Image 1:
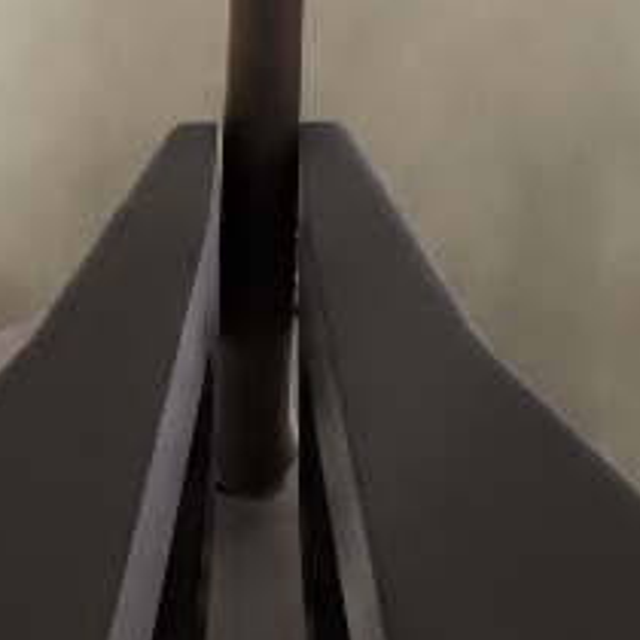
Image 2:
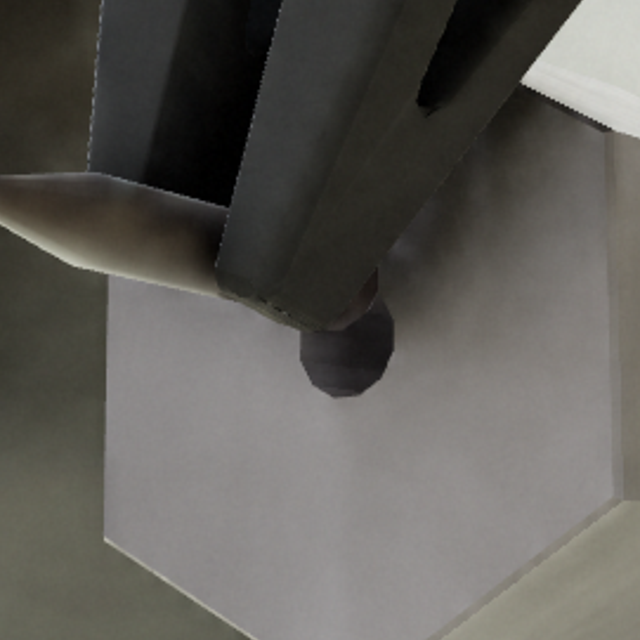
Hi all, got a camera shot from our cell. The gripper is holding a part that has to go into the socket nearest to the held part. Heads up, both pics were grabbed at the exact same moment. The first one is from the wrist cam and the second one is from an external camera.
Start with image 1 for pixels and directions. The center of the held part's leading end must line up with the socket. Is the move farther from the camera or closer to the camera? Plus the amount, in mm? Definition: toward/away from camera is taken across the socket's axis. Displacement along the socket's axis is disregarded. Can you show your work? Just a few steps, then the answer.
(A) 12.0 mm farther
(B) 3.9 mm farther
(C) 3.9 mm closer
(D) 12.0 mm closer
Image 1: leading end at x=251, y=463, socket at x=240, y=460
Image 2: leading end at x=338, y=281, socket at x=346, y=340
Let g be the gap along the axis, d the offset away from image 1's camera, and s the offset to the right in image 1
s ≈ 0.8 mm
In image 1 it looks 0.1 mm out along the axis: 0.78 g + 0.63 d = 0.1
In image 2 it looks -3.9 mm across the axis (down is positive): 0.92 d - 0.4 s = -3.9
Solving: g = 3.3 mm, d = -3.9 mm
Final answer: B
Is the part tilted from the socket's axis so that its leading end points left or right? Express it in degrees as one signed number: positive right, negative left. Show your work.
Leading end at x=251, y=463
30 mm back along its center line: x=262, y=112
If it were straight, that would be at x=379, y=114
The difference has a component of 109.2 px left
At about 14.66 px/mm, that's 109.2 / 14.66 = 7.4 mm
Its tail end leans asin(7.4 / 30) = 14° that way, so its leading end points right
Final answer: 14
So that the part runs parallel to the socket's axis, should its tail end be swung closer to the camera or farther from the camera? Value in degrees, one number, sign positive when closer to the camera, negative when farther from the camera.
-7
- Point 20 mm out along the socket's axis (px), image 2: x=162, y=311
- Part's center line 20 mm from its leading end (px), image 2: x=229, y=253
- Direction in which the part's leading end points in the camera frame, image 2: [0.18, 0.19, 0.97]
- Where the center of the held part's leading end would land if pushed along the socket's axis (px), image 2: x=365, y=286
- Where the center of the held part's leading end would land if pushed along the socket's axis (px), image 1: x=238, y=498
